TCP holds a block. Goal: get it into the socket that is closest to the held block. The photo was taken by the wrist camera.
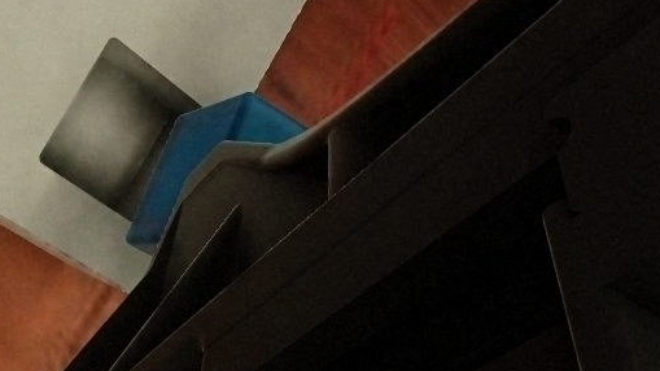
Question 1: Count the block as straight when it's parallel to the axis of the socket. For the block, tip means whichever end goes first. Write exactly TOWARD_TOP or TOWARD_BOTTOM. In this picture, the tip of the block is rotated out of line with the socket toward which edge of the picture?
TOWARD_BOTTOM
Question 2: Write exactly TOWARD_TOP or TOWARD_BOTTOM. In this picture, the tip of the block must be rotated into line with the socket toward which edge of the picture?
TOWARD_TOP
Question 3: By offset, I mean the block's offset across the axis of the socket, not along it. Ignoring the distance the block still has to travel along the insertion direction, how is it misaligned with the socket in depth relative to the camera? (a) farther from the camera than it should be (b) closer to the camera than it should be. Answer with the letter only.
a
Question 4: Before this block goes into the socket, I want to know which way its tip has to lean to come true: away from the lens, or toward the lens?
Toward the lens
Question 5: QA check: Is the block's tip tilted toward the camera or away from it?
The tip is tilted 7° away from the camera.
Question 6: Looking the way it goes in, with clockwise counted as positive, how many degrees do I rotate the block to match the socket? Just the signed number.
+4
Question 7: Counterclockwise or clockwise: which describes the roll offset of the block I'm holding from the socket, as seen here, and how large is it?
Counterclockwise, 4°.
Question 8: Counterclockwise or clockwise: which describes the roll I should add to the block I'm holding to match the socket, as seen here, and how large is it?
Clockwise, 4°.
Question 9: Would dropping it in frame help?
No
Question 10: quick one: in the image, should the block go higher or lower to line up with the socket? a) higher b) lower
a
